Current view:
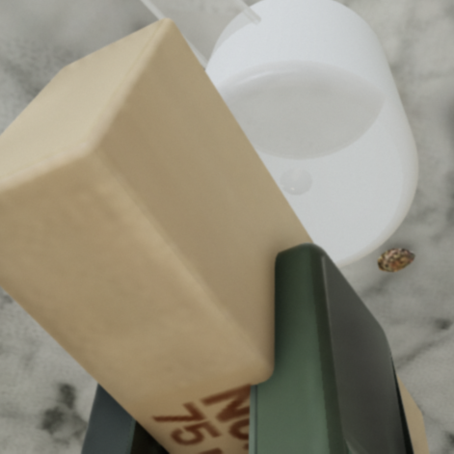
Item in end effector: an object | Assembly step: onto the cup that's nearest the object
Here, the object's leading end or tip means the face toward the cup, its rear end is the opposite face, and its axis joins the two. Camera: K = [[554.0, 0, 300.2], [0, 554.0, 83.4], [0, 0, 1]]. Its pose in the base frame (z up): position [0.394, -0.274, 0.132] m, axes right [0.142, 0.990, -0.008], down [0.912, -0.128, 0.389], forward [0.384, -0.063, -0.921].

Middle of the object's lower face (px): (274, 270)
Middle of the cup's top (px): (295, 184)
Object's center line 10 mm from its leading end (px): (269, 333)
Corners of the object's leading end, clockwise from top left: (60, 67), (171, 12), (423, 411), (339, 435)
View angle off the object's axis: 46°
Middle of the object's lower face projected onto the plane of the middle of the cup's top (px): (281, 172)
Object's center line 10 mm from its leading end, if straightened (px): (269, 329)
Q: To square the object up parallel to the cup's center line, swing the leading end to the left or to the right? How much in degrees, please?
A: 0°
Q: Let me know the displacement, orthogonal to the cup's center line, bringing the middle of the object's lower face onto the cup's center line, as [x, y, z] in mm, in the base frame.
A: [2.8, 2.0, 0.0]
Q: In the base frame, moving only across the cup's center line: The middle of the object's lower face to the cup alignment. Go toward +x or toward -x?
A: +x
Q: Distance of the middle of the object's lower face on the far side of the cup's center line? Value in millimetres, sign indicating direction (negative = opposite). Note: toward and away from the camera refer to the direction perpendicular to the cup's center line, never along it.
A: -2
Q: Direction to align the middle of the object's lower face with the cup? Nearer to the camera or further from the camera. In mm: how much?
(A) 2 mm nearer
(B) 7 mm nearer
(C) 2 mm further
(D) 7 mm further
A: C
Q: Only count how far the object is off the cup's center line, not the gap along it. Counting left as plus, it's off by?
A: 3 mm
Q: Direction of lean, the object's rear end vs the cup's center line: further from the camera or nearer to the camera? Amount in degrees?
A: 4° further
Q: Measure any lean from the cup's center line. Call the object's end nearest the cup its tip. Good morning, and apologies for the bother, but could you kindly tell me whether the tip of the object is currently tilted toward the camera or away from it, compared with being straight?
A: Toward
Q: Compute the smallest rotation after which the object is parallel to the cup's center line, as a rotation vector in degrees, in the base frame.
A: [-1, -4, 0]
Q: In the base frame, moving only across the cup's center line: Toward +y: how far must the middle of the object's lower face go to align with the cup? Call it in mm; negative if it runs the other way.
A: 2
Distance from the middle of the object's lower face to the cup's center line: 3 mm
